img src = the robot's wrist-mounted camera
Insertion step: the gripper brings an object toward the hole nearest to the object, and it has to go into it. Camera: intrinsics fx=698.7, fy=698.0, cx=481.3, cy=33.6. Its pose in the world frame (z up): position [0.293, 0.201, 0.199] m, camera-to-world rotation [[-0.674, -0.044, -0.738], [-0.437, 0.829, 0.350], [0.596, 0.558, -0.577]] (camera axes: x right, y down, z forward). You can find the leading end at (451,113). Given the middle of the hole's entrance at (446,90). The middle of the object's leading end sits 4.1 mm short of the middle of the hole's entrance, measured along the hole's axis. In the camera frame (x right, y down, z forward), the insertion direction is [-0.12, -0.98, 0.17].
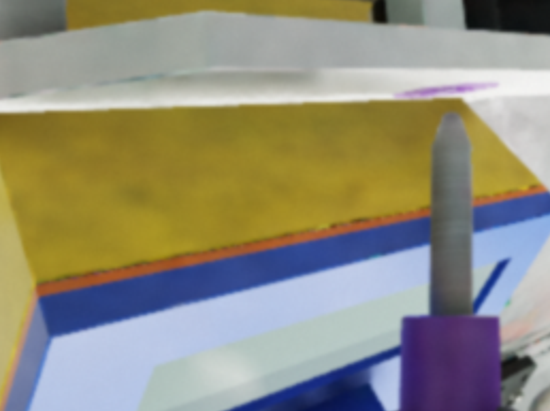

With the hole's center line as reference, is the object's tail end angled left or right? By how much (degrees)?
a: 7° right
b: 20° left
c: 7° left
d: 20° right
c
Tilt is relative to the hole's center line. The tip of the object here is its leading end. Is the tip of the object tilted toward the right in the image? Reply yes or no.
yes
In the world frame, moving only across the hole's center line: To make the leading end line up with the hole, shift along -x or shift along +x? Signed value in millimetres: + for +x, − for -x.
-4
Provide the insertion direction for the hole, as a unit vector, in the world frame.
[0.00, -0.70, -0.72]
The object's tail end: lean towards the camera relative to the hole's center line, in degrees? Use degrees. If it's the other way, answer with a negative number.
11
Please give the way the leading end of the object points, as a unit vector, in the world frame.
[-0.21, -0.64, -0.73]
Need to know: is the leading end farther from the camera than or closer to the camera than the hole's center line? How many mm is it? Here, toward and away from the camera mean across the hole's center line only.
Unclear from this view: somewhere between 8 mm closer and 7 mm farther. I'd look again from closer, or from another side.
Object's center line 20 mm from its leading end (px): (451,252)
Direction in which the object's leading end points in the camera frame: [-0.01, -0.93, 0.36]
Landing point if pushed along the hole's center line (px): (448,86)
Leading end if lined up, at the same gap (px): (449,116)
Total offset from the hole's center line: 6 mm
